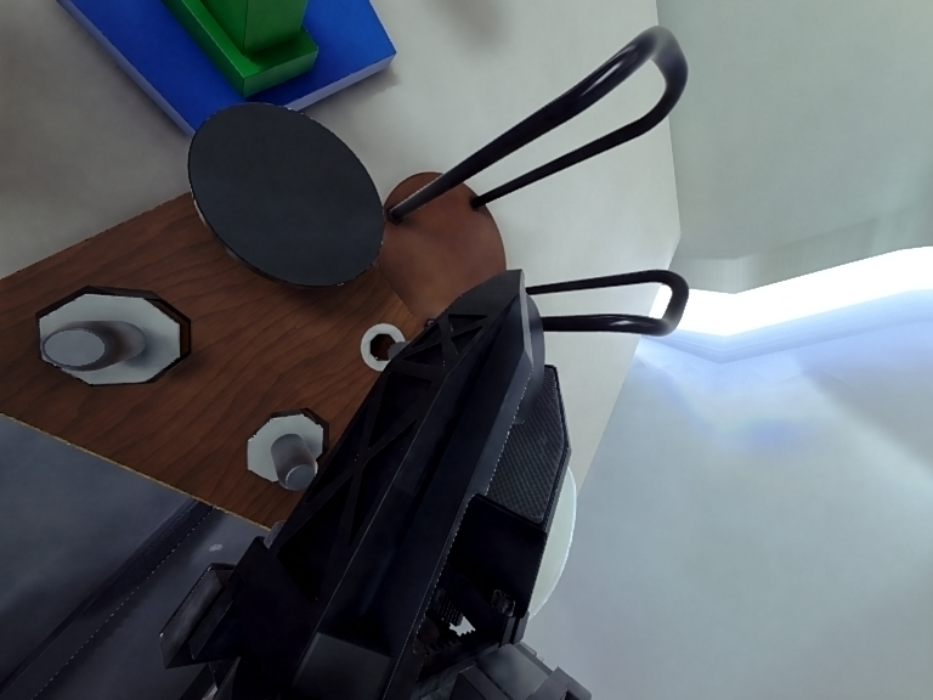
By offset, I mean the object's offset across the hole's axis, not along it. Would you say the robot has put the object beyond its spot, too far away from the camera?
Yes
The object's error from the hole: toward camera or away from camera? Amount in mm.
Away from camera, 3 mm.
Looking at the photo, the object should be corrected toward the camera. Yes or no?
Yes
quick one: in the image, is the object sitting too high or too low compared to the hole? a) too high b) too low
b
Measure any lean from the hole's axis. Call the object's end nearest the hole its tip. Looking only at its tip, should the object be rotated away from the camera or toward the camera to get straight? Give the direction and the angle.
Away from the camera, 14°
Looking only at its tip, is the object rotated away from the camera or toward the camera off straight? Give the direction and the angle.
Toward the camera, 14°
